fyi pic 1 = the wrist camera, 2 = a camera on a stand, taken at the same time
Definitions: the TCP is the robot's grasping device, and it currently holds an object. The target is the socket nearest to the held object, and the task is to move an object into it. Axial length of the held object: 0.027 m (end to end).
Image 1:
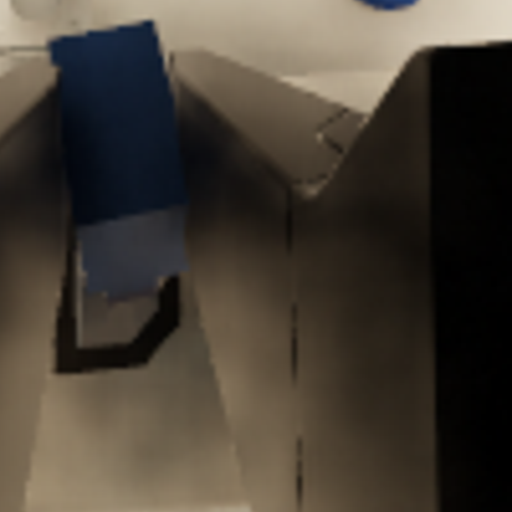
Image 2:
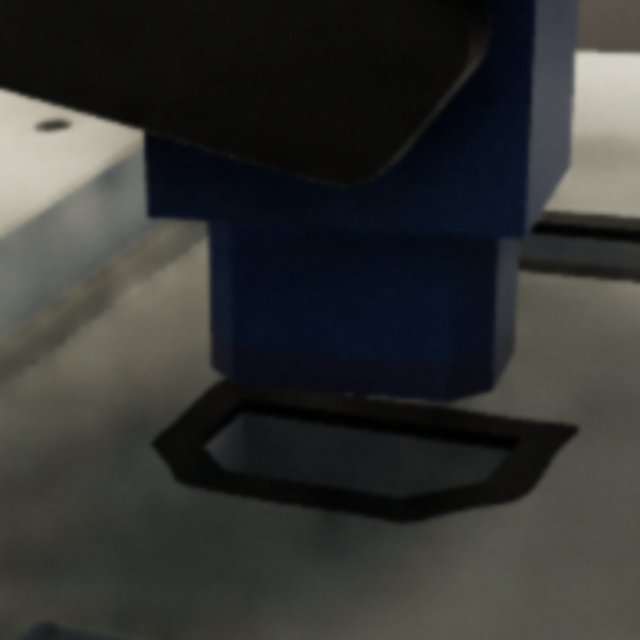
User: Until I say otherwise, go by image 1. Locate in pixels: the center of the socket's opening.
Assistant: [115, 262]

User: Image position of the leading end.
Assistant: [128, 227]

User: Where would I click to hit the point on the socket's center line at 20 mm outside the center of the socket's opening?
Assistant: [107, 192]

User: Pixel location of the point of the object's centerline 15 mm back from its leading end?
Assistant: [122, 169]

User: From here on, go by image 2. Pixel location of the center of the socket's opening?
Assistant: [345, 449]

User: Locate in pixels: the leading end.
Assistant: [356, 366]

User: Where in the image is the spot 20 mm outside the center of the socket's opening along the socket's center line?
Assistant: [340, 125]

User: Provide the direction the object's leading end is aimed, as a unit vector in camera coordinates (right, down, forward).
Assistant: [0.11, 0.87, 0.49]

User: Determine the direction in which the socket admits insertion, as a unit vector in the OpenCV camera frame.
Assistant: [0.12, 0.87, 0.48]

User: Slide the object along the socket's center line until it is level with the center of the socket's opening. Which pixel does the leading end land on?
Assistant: [358, 466]

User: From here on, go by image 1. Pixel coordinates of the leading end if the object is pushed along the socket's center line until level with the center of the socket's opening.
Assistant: [129, 247]

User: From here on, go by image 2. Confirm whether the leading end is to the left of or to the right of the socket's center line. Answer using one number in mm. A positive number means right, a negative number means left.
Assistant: +0.8

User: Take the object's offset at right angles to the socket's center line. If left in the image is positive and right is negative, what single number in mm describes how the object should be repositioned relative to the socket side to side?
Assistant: +0.8 mm

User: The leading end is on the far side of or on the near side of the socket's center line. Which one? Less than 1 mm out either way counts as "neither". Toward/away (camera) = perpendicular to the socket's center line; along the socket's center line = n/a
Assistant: Near side
